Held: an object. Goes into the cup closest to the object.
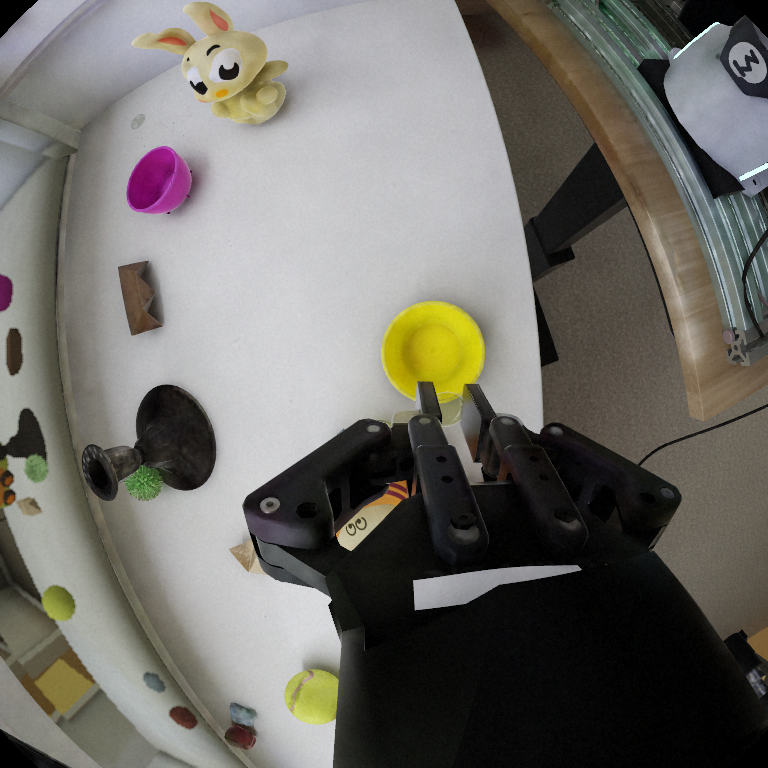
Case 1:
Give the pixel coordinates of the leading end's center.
(444, 406)
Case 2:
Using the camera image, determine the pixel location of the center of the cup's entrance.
(433, 352)
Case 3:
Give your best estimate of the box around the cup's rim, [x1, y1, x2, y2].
[384, 304, 481, 400]
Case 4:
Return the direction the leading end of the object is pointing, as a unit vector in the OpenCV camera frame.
[0.01, -0.53, 0.85]
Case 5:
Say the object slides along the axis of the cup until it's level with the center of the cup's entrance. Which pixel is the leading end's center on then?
(443, 397)
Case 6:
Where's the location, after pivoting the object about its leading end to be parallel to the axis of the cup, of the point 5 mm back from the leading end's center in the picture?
(445, 408)
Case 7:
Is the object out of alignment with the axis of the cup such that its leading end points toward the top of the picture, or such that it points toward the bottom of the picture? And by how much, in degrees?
up, 24 degrees
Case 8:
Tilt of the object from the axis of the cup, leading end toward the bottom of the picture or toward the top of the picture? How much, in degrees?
up, 24 degrees
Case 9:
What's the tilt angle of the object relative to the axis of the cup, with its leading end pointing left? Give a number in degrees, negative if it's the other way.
+6
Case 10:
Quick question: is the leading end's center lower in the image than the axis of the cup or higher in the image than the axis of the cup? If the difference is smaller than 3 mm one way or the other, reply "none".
lower
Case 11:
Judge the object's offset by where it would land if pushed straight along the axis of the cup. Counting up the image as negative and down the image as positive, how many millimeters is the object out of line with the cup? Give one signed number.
+25.3 mm
